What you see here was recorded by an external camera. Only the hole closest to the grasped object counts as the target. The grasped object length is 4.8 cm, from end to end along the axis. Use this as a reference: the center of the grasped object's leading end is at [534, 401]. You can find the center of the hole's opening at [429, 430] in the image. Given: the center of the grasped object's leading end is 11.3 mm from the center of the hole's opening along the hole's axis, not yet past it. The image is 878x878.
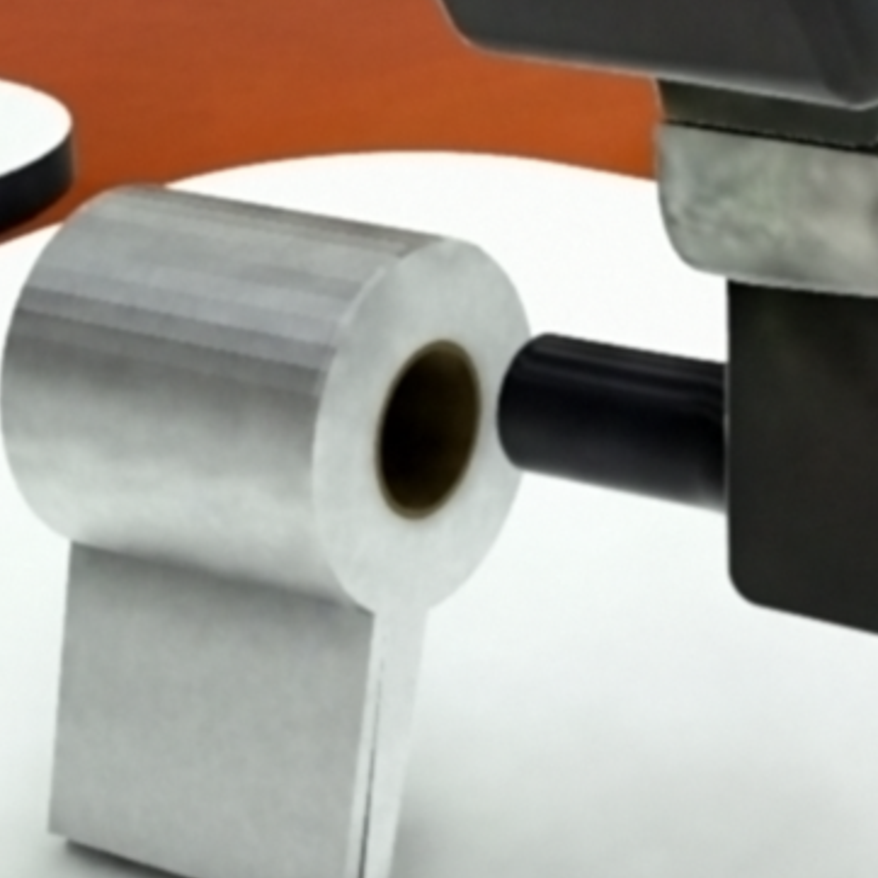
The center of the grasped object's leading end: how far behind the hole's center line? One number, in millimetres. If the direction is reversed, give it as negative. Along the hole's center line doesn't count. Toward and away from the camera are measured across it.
-3.7
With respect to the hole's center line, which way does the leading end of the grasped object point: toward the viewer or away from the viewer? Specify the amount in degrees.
Away, 1 degree
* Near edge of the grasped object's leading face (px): [495, 392]
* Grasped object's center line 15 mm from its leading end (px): [704, 434]
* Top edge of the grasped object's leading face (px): [548, 330]
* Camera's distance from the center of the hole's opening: 26.5 cm
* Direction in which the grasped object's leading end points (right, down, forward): [-0.81, -0.16, 0.56]
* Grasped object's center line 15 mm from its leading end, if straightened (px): [705, 436]
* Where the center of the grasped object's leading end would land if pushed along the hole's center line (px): [412, 376]
